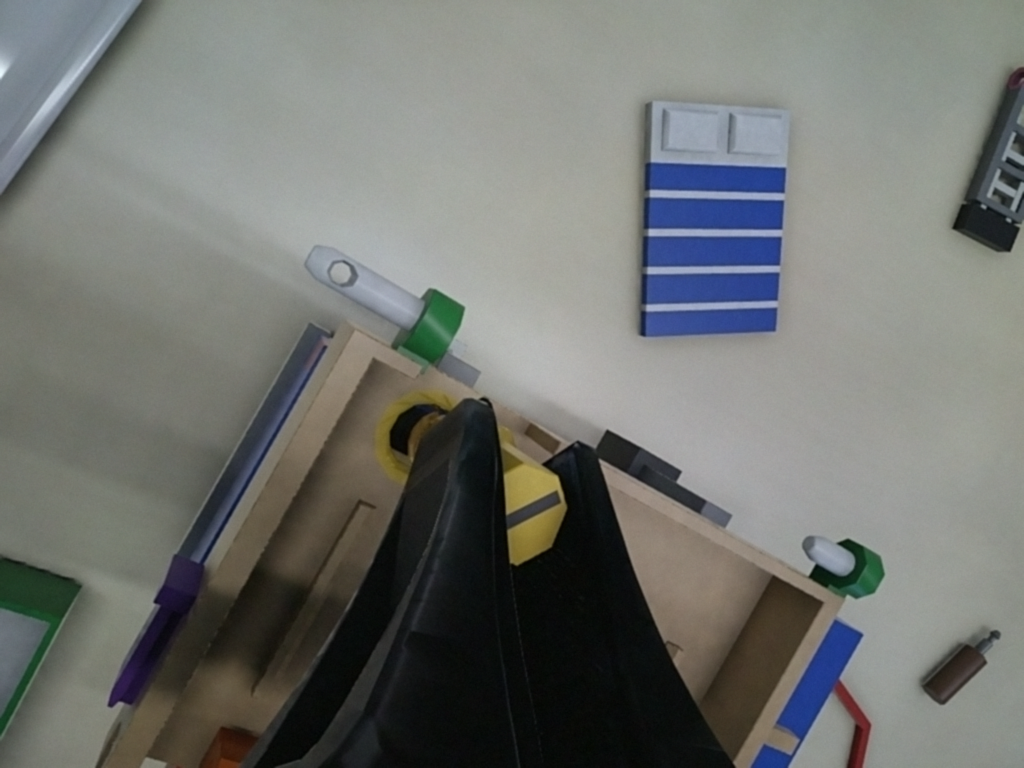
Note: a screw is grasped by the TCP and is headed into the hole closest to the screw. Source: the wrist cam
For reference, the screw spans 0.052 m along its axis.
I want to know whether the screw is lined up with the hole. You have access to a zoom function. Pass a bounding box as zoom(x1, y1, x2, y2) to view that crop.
zoom(360, 330, 560, 530)
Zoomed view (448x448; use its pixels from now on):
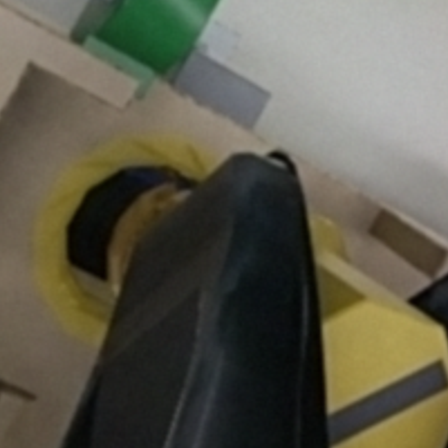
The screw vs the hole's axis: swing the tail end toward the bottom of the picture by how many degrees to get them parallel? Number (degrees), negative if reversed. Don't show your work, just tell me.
-1
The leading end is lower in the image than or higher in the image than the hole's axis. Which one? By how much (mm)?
higher, 1.2 mm
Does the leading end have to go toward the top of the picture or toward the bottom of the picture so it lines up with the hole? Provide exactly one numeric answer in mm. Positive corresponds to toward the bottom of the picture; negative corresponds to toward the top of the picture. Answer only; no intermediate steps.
+1.2
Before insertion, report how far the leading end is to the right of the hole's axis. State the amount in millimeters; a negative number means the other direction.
+1.6
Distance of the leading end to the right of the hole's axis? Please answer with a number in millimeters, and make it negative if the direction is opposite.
+1.6
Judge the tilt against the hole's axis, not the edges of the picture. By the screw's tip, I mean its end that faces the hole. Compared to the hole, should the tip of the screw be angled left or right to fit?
Right.
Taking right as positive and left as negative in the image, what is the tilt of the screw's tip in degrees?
-5°
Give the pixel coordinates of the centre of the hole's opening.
[147, 246]
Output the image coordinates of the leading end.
[177, 256]
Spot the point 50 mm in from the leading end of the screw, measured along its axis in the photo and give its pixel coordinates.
[351, 406]
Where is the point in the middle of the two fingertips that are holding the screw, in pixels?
[344, 257]
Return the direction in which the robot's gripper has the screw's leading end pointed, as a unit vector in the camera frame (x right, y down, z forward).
[-0.39, -0.18, 0.90]
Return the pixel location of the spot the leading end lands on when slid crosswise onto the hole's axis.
[164, 267]
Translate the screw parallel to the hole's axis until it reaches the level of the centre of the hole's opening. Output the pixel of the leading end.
[160, 235]
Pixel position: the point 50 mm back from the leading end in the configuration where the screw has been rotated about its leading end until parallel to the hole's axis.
[298, 403]
